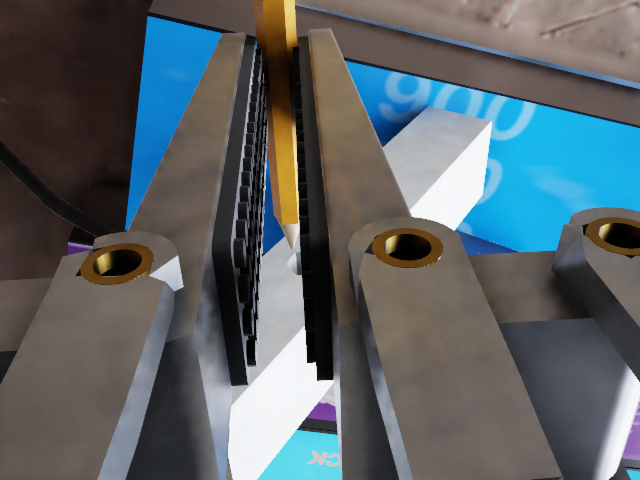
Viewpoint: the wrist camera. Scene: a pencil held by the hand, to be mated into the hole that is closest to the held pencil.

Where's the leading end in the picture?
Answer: [292, 248]
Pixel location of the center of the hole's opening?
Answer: [306, 263]
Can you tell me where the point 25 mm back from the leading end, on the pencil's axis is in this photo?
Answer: [286, 172]
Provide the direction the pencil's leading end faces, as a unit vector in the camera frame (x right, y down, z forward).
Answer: [0.02, 0.69, 0.72]
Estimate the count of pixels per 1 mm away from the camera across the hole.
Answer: 2.5
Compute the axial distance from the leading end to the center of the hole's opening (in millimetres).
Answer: 2.1
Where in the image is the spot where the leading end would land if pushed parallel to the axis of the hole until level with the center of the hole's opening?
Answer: [292, 255]
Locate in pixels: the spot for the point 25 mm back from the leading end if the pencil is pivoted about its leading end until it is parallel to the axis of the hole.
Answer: [285, 163]
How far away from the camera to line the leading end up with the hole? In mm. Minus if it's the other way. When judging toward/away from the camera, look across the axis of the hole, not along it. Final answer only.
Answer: -3.6
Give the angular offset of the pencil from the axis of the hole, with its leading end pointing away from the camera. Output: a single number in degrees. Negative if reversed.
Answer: +9
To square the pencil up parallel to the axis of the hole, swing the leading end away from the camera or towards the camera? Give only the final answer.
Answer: towards
